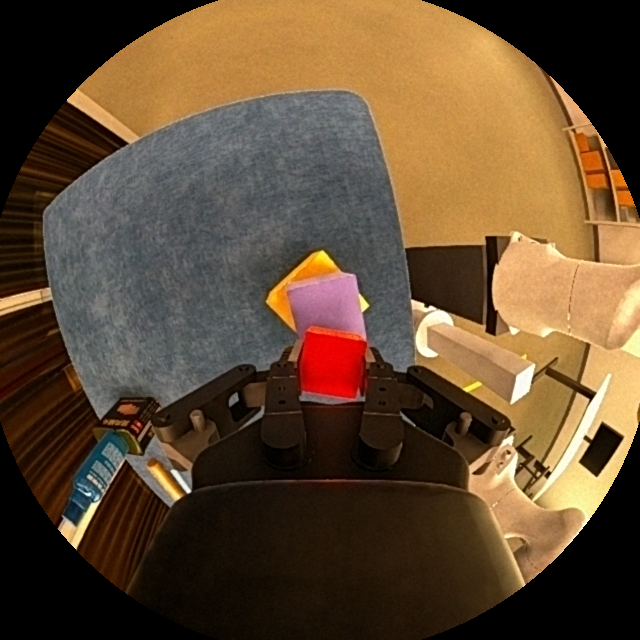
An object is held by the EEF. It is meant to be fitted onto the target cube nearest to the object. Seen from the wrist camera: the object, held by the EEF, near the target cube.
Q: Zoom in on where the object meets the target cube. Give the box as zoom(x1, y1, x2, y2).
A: zoom(220, 210, 470, 460)
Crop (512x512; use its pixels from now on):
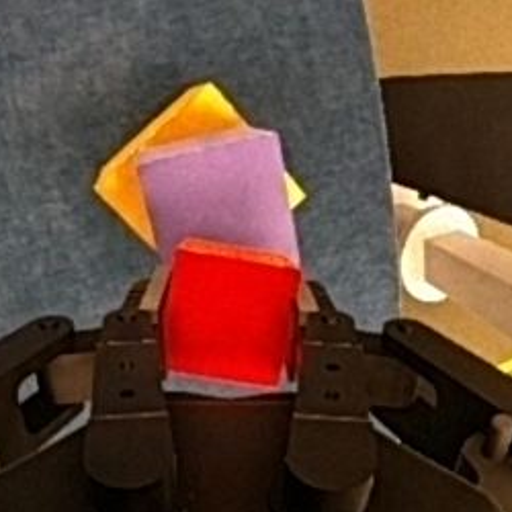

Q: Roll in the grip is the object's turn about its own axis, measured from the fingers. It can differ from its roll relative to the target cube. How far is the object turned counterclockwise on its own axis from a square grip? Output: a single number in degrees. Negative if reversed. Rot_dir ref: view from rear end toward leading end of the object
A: -9.3

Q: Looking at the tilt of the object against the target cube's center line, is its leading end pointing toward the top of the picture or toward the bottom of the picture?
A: Down

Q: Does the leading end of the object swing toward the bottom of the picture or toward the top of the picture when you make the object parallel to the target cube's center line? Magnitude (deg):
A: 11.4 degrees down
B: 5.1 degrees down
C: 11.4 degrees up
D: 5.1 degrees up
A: C

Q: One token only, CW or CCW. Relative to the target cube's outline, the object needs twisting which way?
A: CCW

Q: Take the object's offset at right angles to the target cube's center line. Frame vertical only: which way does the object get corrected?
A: Toward the top

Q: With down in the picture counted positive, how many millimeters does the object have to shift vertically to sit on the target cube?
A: -25 mm

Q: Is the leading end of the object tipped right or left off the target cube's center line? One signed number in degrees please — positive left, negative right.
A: -11.2

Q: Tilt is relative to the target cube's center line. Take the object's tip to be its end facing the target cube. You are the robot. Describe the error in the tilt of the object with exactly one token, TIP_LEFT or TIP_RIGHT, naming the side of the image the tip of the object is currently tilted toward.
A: TIP_RIGHT
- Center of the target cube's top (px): (223, 217)
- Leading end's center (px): (228, 296)
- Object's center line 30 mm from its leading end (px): (228, 317)
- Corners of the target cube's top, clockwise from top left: (135, 165), (278, 131), (301, 265), (169, 300)
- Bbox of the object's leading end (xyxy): [170, 238, 286, 351]
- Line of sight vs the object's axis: 11.6 degrees
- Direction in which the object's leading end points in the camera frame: [0.05, -0.05, 1.00]
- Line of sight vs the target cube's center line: 17.4 degrees
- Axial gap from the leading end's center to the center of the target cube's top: 10 mm
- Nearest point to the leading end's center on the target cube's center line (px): (228, 224)
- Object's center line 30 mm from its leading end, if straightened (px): (248, 336)
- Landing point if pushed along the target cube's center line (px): (222, 285)
